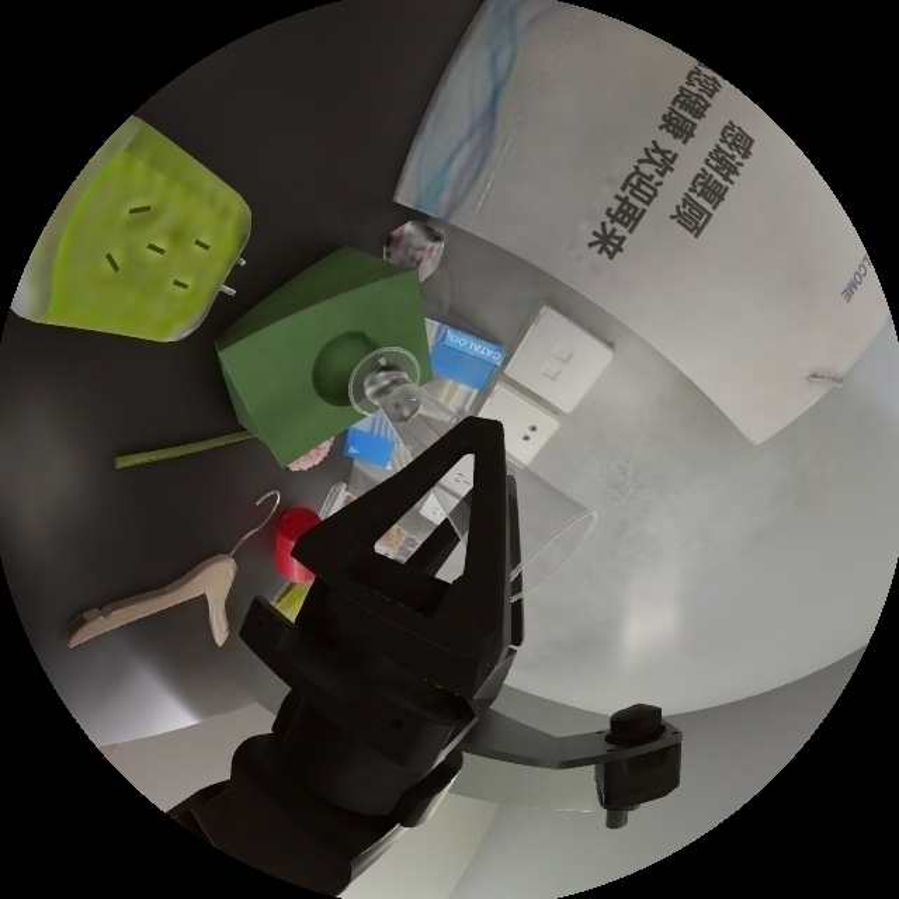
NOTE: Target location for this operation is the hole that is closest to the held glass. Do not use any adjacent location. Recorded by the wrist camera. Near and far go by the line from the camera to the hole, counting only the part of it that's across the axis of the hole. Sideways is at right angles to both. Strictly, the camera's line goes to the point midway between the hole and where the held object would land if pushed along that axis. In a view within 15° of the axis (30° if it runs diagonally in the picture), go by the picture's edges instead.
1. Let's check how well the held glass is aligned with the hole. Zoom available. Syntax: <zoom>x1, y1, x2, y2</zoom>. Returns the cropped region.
<zoom>260, 210, 700, 650</zoom>
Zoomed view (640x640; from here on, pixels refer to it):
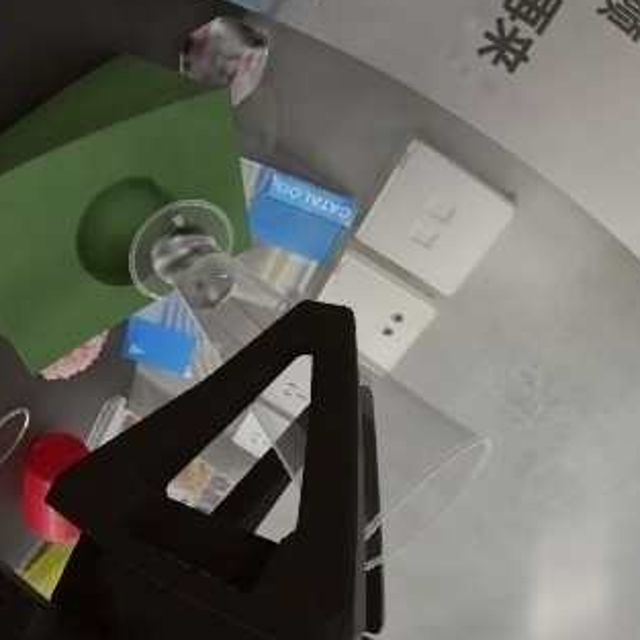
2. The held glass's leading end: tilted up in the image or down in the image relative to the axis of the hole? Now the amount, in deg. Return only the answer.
8° up
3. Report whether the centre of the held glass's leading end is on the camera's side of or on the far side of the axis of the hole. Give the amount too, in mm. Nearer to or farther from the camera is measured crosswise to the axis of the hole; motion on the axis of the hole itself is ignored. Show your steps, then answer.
Leading end at (182,252), hole at (130,233)
Gap along the axis ≈ 17.9 mm
Pushed straight in, it lands at (161,238)
Its miss has a component of 28.2 px away from the camera
Scale that way ≈ 1.87 px/mm
Offset = 28.2 / 1.87 = 15.1 mm
Answer: 15.1 mm to the far side
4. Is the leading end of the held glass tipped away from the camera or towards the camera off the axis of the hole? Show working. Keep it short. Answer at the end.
If it were straight, the held glass would be seen about 39° from end-on
It's seen about 35° from end-on
Its tail end leans 39 - 35 = 4° towards the camera, so its leading end points away from the camera
Answer: away
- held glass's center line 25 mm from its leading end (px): (208,280)
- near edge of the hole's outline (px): (88,204)
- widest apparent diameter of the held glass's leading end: 113 px
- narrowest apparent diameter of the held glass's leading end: 91 px
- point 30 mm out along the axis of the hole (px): (164,257)
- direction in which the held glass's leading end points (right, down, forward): [-0.54, -0.58, 0.61]
